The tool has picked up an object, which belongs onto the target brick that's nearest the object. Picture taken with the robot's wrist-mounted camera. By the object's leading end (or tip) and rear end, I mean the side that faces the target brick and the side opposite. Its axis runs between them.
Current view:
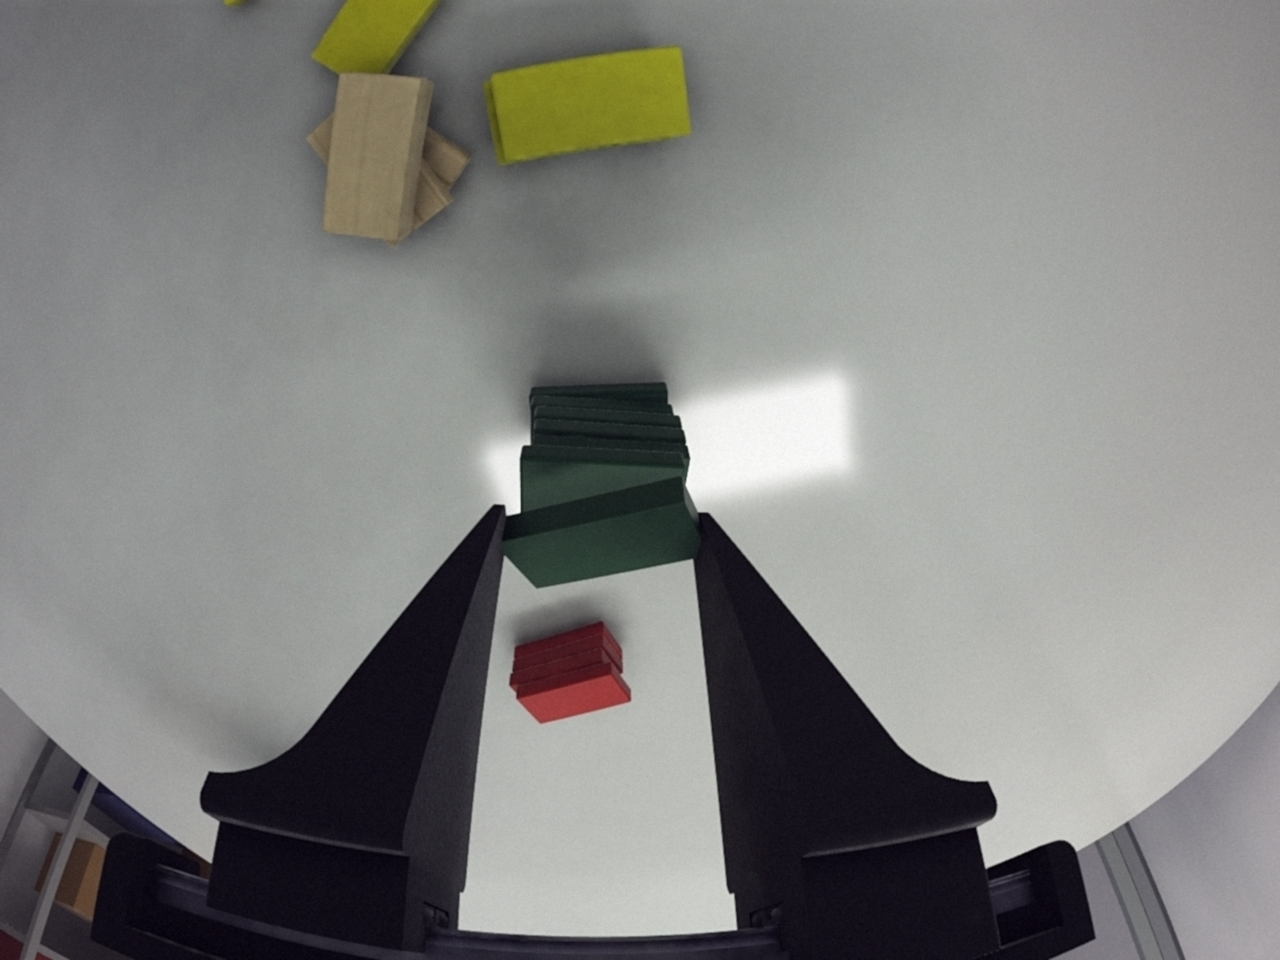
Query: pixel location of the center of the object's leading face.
[602, 524]
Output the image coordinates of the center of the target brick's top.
[600, 496]
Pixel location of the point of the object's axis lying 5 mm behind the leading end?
[602, 543]
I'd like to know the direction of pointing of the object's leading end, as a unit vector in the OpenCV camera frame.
[-0.03, -0.78, 0.63]
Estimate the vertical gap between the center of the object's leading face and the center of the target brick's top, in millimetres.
23 mm
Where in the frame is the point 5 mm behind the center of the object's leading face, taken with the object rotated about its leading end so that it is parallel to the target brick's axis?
[602, 538]
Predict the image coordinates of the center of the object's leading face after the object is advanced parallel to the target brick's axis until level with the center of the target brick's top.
[602, 466]
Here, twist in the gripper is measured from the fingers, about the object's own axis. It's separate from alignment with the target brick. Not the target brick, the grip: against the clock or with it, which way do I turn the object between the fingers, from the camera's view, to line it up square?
with
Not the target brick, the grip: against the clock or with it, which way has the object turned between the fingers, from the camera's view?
against
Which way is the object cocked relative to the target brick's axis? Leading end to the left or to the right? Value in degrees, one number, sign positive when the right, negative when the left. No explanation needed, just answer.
1
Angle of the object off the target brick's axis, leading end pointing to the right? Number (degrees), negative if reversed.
1
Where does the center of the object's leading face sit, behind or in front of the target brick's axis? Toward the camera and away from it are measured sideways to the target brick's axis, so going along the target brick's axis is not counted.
in front
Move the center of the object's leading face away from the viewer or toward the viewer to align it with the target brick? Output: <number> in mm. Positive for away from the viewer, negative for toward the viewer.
9
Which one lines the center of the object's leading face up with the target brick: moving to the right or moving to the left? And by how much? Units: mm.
0 mm
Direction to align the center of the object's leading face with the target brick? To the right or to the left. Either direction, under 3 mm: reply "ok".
ok
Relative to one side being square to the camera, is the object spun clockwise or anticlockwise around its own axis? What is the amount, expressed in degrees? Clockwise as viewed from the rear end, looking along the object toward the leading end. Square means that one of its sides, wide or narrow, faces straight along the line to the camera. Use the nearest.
anticlockwise, 21°
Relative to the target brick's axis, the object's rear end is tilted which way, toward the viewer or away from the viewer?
away
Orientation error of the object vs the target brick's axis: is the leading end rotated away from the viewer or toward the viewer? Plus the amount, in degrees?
toward, 16°
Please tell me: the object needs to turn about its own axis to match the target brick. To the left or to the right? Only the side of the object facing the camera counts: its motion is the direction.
right
